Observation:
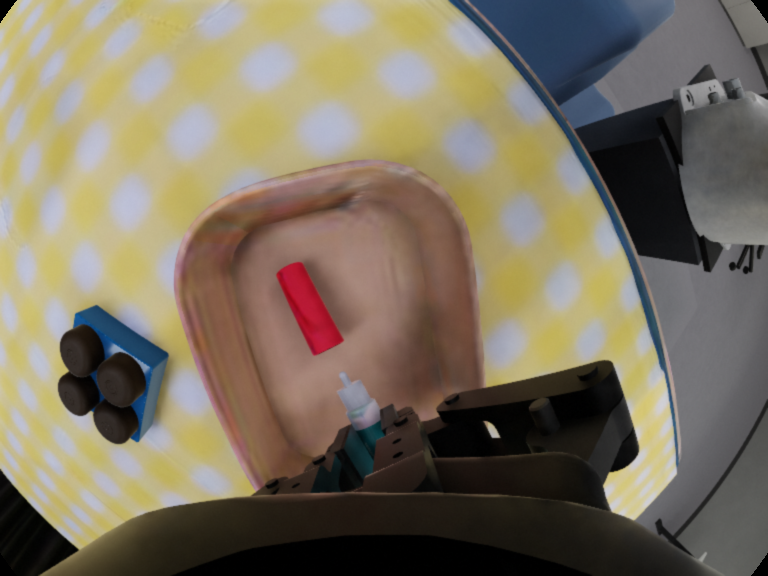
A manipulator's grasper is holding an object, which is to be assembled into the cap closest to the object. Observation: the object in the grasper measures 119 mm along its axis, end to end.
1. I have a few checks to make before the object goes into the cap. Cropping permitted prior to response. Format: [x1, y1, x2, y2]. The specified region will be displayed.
[260, 320, 420, 480]
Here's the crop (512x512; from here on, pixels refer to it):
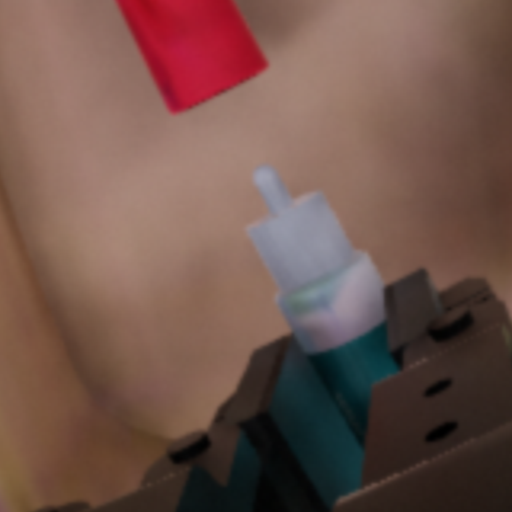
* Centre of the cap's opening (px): x=221, y=91
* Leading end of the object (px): x=259, y=165
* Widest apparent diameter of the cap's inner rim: 94 px
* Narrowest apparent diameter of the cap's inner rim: 3 px
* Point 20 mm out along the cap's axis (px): x=286, y=213
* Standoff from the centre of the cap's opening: 12.0 mm
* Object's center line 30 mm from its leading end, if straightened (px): x=358, y=342
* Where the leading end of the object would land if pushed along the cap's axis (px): x=220, y=91
